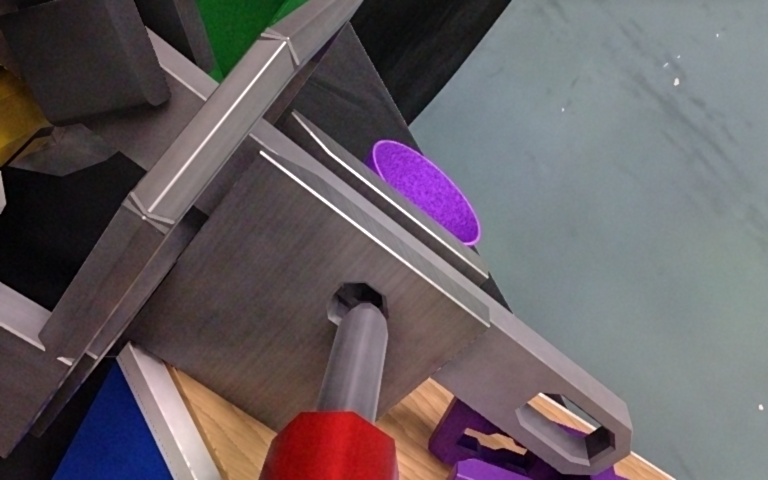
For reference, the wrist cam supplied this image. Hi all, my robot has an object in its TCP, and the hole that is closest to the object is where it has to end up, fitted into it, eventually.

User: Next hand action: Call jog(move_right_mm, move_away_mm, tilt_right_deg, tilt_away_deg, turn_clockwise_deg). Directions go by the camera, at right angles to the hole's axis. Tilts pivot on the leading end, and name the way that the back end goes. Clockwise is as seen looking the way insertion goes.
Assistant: jog(-2.0, 0.5, -2, 2, 0)
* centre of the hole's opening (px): (357, 307)
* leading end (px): (367, 312)
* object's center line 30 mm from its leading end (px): (340, 437)
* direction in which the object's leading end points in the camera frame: [0.10, -0.46, 0.88]
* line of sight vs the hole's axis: 37°
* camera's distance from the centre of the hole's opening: 11.3 cm
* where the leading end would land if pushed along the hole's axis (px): (368, 308)
